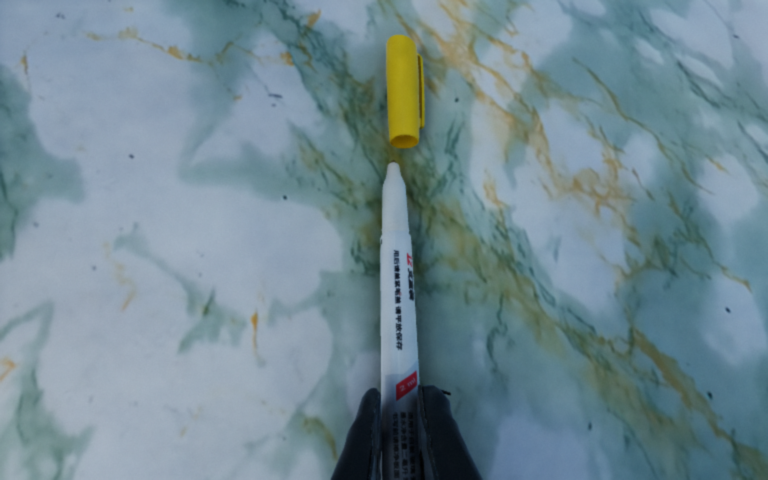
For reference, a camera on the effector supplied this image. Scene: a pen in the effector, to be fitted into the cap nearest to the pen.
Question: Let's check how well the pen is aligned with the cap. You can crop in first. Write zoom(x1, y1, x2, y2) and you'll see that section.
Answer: zoom(320, 110, 450, 240)
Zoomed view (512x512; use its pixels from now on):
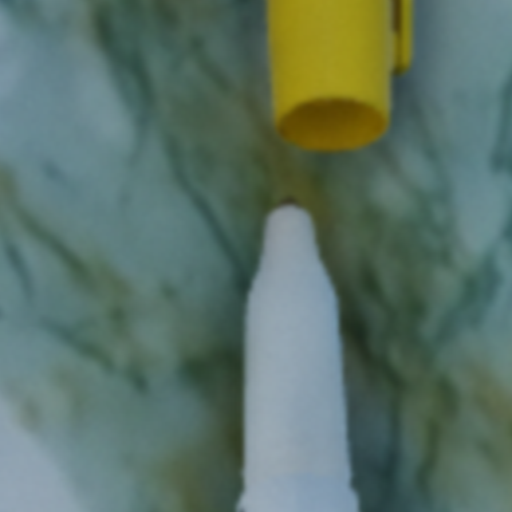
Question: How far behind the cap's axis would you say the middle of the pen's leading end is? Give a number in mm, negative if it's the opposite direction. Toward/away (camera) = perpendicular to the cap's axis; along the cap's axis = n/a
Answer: 3.7
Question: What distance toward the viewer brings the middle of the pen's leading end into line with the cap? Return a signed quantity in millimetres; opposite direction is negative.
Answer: 3.7
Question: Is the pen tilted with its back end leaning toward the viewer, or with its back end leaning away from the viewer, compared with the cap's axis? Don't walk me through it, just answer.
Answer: Toward
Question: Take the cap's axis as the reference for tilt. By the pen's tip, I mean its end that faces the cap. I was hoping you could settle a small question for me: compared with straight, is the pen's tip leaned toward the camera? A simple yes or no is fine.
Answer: No
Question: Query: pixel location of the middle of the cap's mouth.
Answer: [332, 125]
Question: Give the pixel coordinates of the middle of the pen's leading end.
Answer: [288, 199]
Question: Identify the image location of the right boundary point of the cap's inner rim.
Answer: [383, 123]
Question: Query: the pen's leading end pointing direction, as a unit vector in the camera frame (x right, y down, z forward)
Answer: [-0.01, -0.87, 0.49]
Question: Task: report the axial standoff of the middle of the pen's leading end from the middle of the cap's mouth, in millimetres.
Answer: 5.4 mm
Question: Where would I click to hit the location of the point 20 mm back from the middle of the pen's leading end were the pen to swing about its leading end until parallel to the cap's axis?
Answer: [292, 402]
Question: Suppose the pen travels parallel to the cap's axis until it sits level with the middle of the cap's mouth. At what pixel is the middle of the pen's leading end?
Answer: [287, 146]
